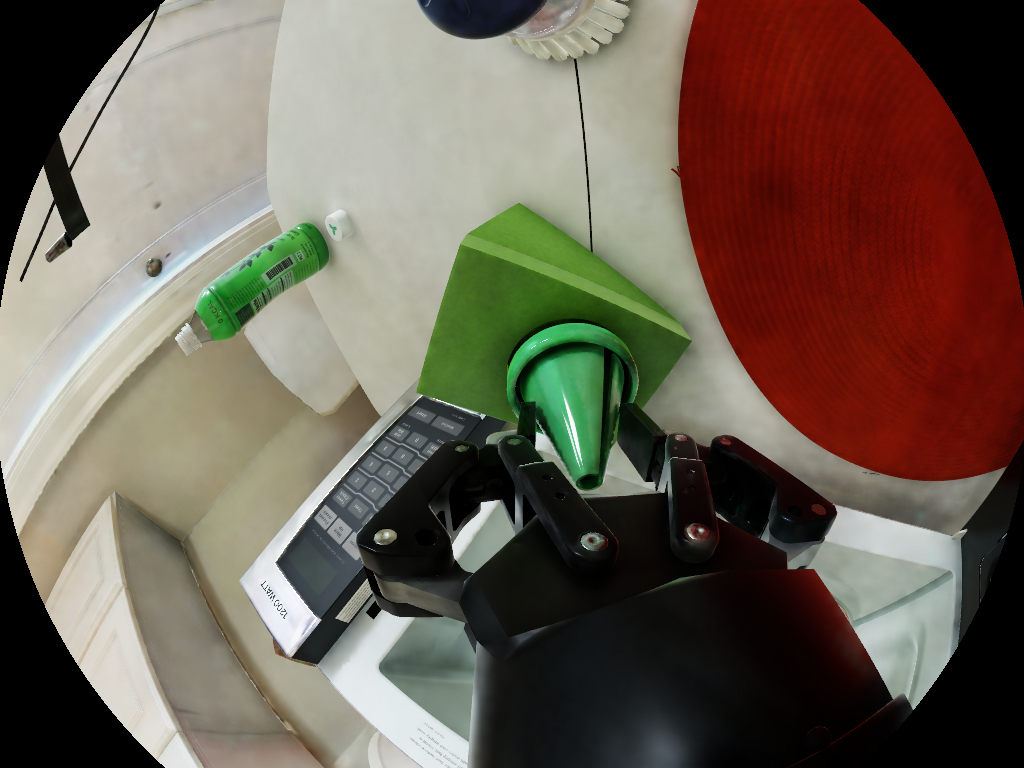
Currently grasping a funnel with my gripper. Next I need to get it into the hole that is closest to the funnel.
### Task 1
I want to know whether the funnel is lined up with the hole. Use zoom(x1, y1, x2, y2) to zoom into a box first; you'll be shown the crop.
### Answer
zoom(430, 250, 720, 540)
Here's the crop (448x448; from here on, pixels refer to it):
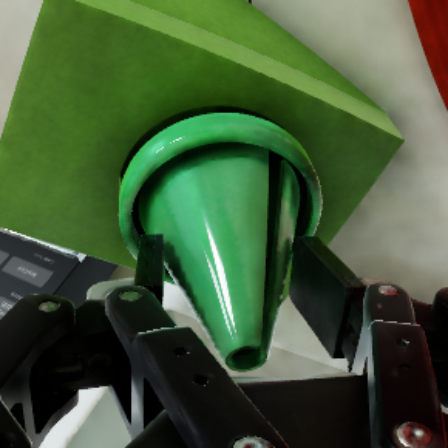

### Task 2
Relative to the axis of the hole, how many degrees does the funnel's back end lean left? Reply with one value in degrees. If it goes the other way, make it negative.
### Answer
-1

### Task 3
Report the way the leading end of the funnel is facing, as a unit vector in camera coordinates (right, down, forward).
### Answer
[0.02, -0.59, 0.80]

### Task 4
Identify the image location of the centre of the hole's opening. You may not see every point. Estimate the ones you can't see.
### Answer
(214, 191)

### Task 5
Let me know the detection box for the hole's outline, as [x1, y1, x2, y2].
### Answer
[119, 105, 307, 261]

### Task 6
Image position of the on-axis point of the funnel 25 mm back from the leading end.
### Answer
(227, 248)

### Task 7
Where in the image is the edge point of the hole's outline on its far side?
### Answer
(224, 260)

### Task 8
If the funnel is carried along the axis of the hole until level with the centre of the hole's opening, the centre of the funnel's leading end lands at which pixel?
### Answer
(216, 184)

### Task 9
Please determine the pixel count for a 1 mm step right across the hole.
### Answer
2.7

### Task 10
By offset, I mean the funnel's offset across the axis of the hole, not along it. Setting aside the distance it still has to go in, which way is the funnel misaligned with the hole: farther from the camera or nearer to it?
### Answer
Nearer

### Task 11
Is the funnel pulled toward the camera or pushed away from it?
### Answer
pulled

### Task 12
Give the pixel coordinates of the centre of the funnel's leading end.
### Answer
(219, 201)

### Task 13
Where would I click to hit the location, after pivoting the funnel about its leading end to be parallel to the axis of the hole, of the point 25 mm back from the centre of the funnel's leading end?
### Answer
(226, 248)
